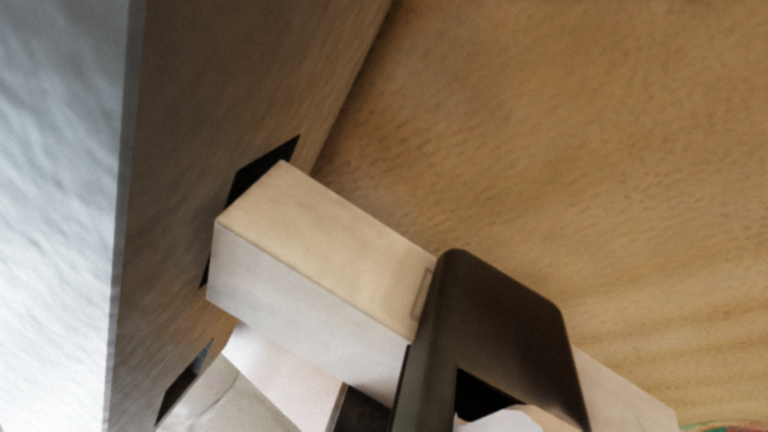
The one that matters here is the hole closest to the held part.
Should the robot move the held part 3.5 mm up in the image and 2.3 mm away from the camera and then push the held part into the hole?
No. Turn the held part 11.6° clockwise, as seen from its rear end. Then make that move, and push it straight in.
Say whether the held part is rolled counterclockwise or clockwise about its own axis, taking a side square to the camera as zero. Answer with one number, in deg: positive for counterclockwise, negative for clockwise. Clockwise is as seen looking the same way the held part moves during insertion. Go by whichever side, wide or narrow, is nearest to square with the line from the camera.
-29.7
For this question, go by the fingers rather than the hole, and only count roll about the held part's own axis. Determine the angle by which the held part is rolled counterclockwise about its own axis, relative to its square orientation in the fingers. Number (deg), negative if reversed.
10.4
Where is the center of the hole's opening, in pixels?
(249, 212)
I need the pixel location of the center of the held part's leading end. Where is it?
(240, 232)
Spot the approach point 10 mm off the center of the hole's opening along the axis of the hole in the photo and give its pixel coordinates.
(299, 245)
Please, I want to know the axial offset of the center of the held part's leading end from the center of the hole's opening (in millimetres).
1.5
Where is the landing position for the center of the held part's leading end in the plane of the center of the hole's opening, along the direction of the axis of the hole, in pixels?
(232, 227)
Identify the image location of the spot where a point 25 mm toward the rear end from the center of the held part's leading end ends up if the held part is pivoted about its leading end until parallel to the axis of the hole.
(371, 318)
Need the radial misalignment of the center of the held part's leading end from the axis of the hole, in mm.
4.2
